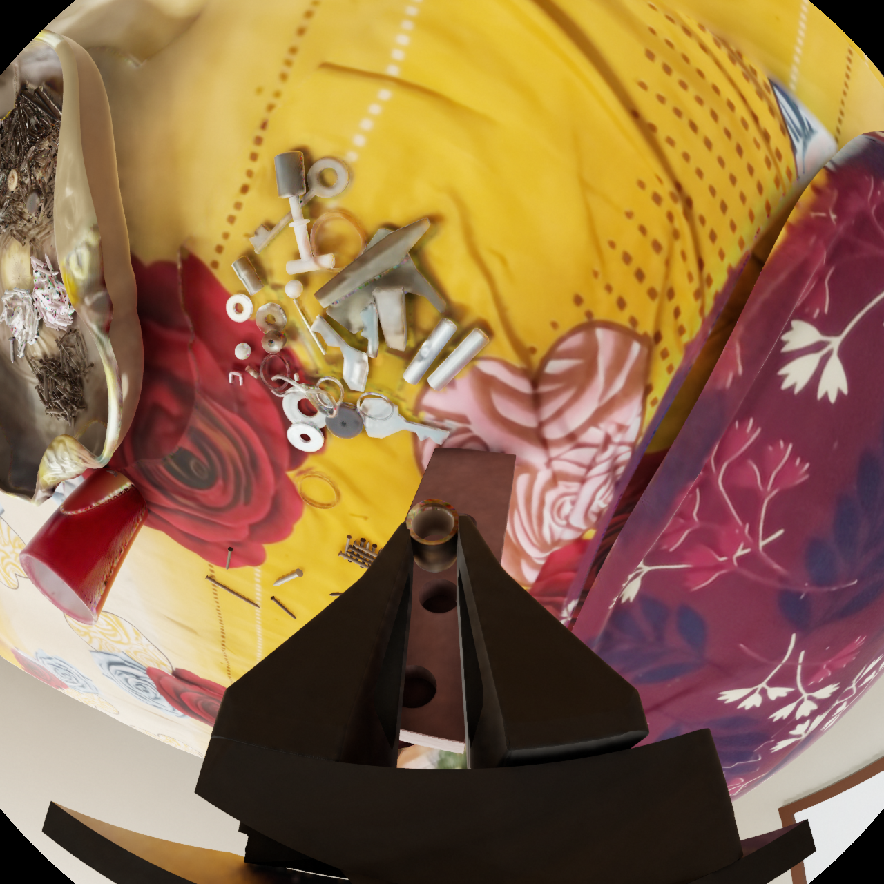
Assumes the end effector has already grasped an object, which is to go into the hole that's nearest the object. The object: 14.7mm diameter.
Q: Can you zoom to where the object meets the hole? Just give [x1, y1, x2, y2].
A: [350, 460, 560, 670]
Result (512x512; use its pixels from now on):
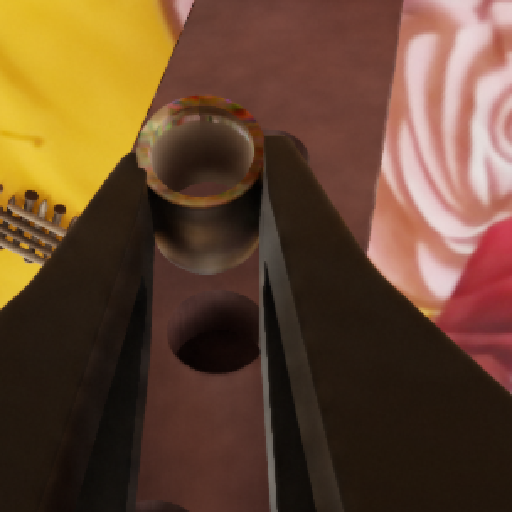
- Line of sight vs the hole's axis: 33°
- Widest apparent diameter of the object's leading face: 112 px
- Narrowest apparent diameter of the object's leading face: 100 px
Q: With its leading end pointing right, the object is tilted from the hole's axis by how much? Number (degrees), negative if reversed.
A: 1
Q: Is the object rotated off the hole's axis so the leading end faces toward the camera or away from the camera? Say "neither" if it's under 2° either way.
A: Away
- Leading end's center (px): [208, 222]
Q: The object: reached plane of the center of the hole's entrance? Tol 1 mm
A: No
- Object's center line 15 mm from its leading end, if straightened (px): [204, 143]
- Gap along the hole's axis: 30.2 mm
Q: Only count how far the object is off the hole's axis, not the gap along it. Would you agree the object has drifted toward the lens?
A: Yes
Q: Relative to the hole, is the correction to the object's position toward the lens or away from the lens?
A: Away from the lens
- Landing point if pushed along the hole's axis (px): [214, 344]
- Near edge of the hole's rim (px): [219, 373]
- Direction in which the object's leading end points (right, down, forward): [0.02, 0.64, 0.76]
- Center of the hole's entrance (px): [217, 330]
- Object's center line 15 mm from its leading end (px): [203, 170]
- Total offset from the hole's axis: 2.7 mm
